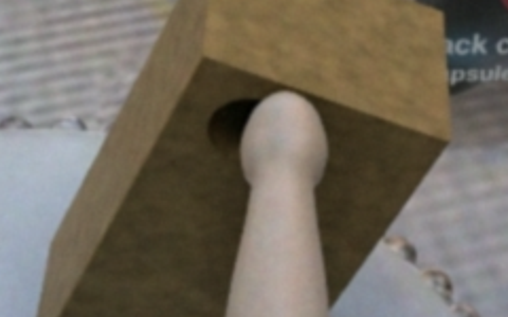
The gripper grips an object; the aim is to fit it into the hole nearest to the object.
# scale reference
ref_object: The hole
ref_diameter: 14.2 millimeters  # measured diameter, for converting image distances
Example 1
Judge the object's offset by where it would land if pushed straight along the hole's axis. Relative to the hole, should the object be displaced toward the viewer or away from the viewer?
Away from the viewer
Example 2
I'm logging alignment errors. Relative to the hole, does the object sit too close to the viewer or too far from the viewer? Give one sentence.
It sits too close to the viewer.
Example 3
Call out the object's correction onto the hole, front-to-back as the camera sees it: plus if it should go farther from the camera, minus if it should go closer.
+7.3 mm
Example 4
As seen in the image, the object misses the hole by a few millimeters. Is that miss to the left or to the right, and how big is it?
To the right, 5.4 mm
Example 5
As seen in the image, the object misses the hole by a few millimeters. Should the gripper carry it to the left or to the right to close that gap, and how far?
To the left, 5.4 mm
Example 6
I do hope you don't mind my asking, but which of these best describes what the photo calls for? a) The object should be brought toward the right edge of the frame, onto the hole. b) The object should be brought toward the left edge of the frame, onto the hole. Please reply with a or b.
b
